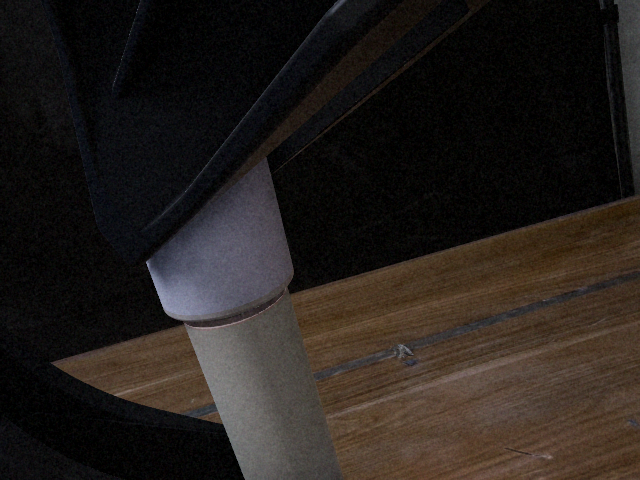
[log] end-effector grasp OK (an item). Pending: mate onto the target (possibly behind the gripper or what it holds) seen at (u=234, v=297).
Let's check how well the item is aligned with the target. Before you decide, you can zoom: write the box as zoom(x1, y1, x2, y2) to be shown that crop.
zoom(120, 190, 340, 410)
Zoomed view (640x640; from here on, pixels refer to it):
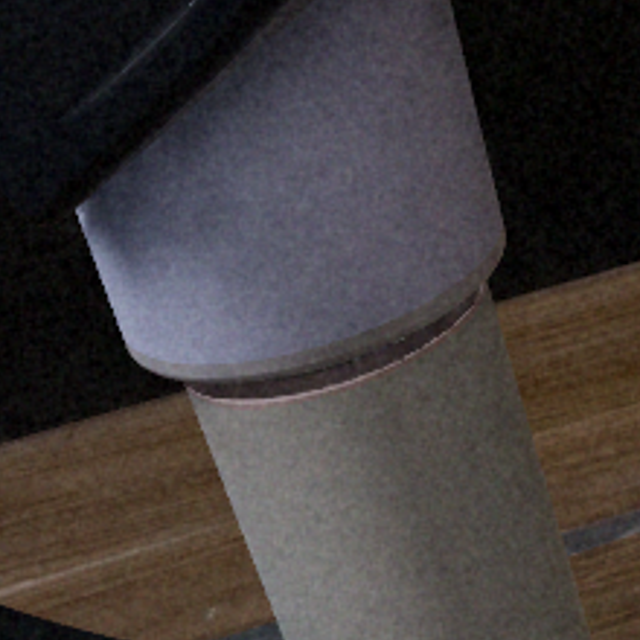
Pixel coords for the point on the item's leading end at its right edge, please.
[501, 227]
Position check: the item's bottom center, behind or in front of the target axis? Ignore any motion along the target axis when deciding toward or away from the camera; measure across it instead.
Behind
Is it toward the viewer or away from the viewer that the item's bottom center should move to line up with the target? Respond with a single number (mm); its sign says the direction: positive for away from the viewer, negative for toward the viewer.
-3
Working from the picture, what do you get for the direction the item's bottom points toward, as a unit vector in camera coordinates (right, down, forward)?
[0.20, 0.92, 0.33]
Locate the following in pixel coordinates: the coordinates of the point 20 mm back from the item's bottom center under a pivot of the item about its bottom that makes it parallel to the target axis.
[249, 72]
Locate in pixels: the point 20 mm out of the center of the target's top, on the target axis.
[260, 98]
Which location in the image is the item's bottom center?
[321, 284]
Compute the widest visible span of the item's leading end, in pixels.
392 px
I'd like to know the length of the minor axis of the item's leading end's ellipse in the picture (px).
149 px
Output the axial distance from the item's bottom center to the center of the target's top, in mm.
2 mm
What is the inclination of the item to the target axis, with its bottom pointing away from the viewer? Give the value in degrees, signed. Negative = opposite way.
1.4
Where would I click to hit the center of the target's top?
[333, 314]
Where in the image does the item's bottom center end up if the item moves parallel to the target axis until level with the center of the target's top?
[327, 301]
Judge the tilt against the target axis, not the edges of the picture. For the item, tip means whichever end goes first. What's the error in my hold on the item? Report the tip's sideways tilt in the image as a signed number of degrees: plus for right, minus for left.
-1.7°
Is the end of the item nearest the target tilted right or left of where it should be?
left
